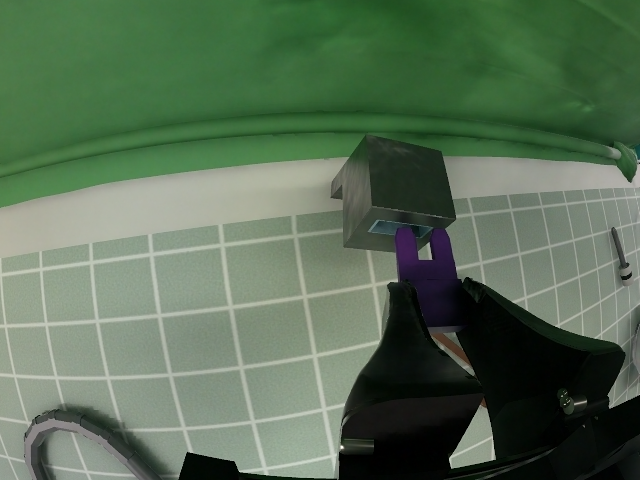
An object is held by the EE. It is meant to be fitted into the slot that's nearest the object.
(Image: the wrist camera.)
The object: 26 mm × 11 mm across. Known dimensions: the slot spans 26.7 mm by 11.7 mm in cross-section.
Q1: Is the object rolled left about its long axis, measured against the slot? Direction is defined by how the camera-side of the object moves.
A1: yes
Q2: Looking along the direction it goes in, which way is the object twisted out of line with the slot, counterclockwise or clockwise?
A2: It's twisted 12° counterclockwise out of line.
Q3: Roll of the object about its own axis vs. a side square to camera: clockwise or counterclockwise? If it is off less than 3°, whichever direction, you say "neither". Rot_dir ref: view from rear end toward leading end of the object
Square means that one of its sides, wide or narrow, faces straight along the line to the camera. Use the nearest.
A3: clockwise
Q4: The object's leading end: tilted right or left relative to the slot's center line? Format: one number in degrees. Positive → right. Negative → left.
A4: -1
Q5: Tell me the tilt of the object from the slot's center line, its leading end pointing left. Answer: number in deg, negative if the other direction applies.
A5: 1
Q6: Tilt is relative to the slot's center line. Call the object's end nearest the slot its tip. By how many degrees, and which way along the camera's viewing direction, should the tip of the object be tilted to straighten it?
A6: 6° toward the camera
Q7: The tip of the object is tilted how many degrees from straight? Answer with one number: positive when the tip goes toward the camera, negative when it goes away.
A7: -6°
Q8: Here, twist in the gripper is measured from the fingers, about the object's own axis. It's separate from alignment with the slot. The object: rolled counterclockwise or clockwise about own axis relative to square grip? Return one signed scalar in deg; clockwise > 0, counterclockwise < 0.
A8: -2
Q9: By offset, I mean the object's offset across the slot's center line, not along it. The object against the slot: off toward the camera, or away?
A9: toward the camera
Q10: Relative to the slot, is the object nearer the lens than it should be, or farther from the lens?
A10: Nearer
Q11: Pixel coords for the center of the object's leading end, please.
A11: (421,229)
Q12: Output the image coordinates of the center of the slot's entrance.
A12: (400,229)
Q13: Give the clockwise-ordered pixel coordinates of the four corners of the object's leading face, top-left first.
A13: (396,226), (446,227), (443,232), (395,231)
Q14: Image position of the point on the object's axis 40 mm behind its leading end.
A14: (432,313)
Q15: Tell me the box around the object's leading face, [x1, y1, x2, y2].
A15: [395, 226, 446, 232]
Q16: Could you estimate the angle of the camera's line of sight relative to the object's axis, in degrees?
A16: 59°
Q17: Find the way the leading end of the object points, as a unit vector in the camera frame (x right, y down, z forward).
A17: [0.03, -0.86, 0.51]
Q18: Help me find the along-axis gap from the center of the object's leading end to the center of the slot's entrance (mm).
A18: 2.2 mm
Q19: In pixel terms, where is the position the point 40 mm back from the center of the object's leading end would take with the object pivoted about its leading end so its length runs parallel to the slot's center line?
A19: (429,316)
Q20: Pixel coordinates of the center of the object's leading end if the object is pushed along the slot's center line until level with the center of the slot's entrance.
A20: (420,225)
